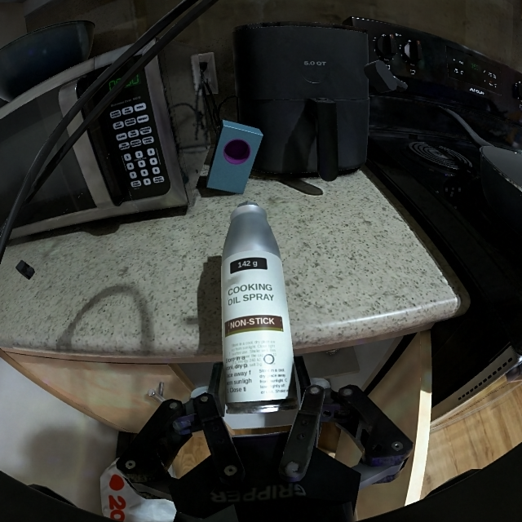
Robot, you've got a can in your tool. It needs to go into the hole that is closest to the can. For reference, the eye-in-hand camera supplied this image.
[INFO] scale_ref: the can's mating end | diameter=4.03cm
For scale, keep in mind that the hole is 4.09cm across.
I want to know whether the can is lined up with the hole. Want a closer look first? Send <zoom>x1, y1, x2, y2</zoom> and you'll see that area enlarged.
<zoom>30, 80, 320, 370</zoom>
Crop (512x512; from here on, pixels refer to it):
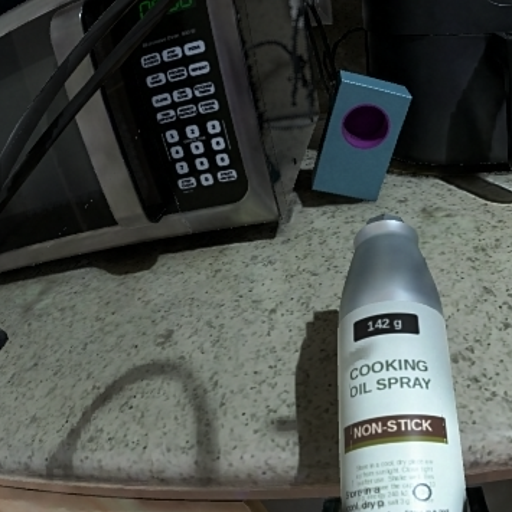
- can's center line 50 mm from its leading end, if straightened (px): [397, 281]

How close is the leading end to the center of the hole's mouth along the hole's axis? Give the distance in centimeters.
Hard to tell from this far: about 16.20 to 20.70 cm. A closer look would settle it.
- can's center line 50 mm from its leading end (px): [390, 301]
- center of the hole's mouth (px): [365, 126]

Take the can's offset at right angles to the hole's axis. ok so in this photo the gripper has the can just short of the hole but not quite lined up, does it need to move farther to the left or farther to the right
farther to the right

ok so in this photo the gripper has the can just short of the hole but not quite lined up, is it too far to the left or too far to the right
too far to the left

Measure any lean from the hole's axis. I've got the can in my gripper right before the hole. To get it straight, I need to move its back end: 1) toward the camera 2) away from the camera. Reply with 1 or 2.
1

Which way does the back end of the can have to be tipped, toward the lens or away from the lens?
Toward the lens
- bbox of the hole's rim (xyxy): [343, 105, 388, 147]
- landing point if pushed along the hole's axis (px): [360, 125]
